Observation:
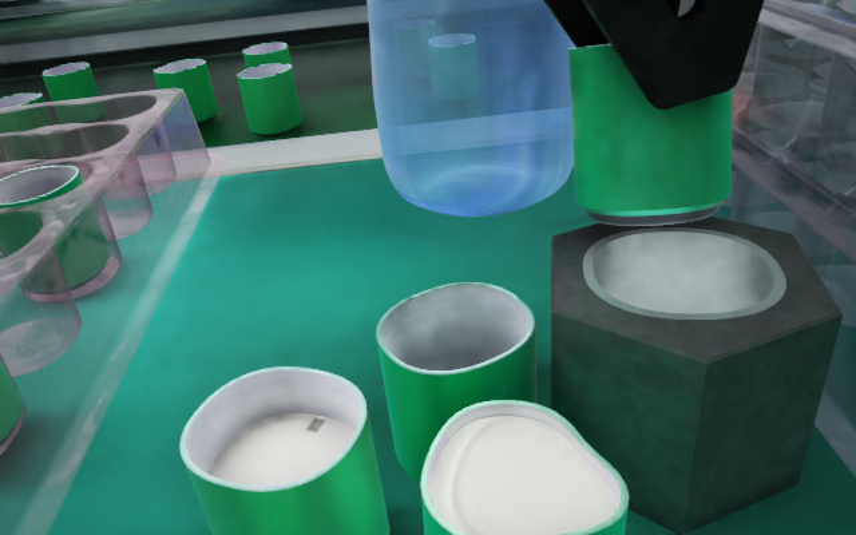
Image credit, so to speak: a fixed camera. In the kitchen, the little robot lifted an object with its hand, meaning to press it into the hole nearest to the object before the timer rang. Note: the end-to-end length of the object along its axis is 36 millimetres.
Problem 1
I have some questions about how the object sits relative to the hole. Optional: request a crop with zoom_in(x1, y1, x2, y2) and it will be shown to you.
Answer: zoom_in(466, 0, 856, 390)
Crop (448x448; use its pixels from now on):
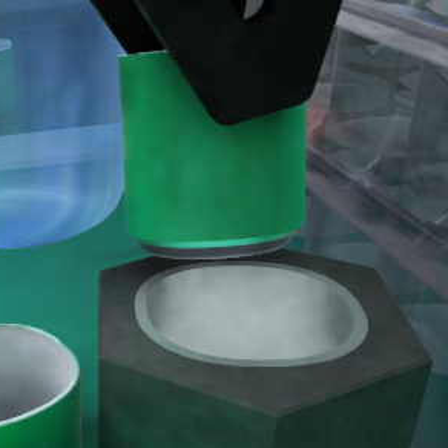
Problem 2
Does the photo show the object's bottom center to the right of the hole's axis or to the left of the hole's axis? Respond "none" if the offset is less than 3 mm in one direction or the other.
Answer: left
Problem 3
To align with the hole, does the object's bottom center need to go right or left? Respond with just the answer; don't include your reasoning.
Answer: right
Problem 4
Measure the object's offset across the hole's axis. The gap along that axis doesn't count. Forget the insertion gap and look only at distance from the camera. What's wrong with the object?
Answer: Too far from the camera.
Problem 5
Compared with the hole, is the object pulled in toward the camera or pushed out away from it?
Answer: Pushed out
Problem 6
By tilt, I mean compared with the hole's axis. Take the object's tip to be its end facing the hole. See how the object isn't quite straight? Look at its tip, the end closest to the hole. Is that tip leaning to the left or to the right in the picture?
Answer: Right
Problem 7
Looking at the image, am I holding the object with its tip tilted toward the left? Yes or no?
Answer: No
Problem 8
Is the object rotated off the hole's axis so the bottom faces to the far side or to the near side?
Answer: near side
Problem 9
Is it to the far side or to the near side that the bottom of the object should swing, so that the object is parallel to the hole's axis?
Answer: far side
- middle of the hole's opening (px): (245, 308)
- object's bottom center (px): (212, 247)
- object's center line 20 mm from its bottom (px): (210, 137)
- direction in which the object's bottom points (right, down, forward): [0.11, 0.95, 0.29]
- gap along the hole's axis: 2.9 mm
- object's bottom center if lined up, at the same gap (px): (247, 293)
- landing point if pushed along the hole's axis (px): (211, 260)
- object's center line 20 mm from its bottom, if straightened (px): (220, 142)
